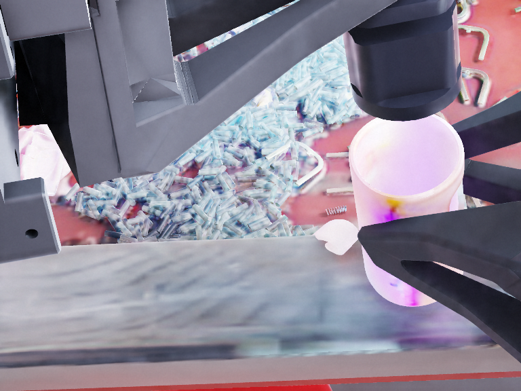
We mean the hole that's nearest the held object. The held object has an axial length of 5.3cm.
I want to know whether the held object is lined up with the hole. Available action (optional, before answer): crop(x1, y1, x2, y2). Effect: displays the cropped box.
crop(241, 0, 521, 280)
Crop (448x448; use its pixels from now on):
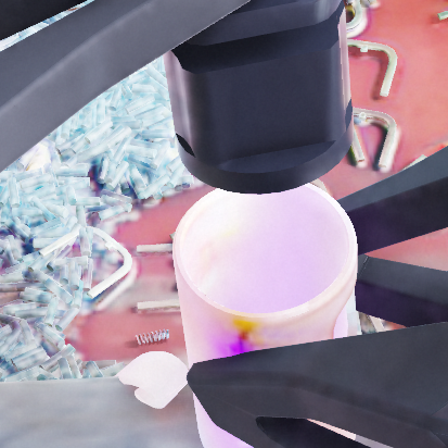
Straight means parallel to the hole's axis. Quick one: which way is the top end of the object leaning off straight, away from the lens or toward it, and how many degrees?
Away from the lens, 10.2°
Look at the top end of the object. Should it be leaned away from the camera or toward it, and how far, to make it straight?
Toward the camera, 10.2 degrees
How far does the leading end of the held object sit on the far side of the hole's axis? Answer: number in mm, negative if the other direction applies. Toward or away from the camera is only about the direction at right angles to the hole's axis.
-0.8
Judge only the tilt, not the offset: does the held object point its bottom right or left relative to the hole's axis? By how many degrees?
Right, 2.0°
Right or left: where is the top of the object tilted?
left
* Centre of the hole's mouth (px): [263, 244]
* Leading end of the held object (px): [265, 140]
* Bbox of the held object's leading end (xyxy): [178, 86, 353, 198]
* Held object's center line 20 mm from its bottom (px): [253, 35]
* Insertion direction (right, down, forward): [0.16, 0.57, 0.81]
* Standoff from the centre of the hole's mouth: 27.6 mm
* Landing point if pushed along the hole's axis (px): [272, 247]
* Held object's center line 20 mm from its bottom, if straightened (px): [259, 50]
